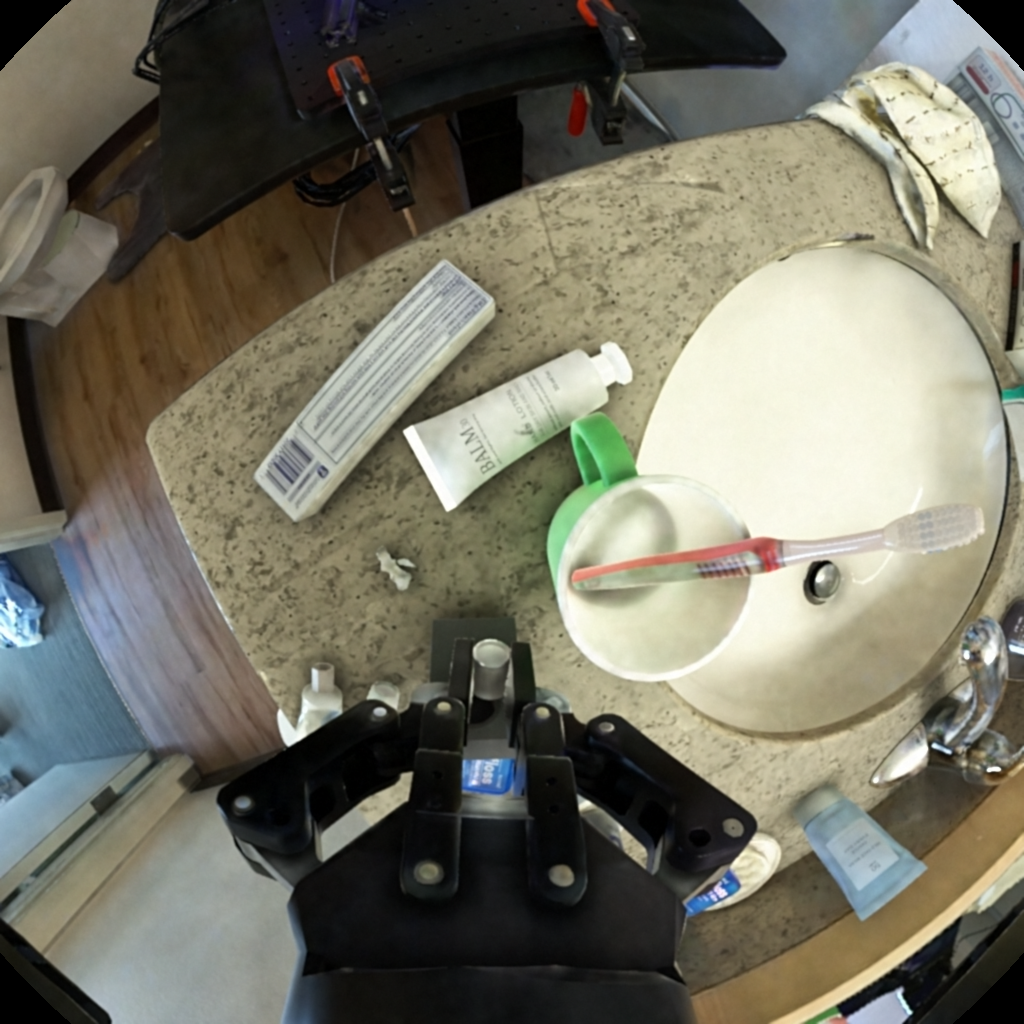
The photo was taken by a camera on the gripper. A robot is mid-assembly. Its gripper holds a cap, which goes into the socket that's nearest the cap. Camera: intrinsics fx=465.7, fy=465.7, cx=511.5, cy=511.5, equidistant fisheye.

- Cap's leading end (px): (489, 683)
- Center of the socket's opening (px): (472, 703)
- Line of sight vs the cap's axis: 39°
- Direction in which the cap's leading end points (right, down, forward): [-0.09, 0.87, 0.49]
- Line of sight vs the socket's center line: 28°
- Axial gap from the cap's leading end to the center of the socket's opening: 0.019 m
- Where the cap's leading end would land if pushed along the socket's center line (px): (489, 705)
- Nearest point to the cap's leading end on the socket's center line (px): (470, 681)
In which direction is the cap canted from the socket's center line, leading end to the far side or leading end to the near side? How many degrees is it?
8° to the near side
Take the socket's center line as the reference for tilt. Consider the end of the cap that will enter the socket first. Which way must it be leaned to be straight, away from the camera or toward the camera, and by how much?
Away from the camera, 8°
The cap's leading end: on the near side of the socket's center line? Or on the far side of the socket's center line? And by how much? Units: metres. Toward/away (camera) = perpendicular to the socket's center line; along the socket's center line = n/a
0.001 m to the near side
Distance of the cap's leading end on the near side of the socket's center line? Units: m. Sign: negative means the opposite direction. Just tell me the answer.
+0.001
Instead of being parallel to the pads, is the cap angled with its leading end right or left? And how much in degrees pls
1° right
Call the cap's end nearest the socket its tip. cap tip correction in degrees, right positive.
4
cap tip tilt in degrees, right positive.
-4
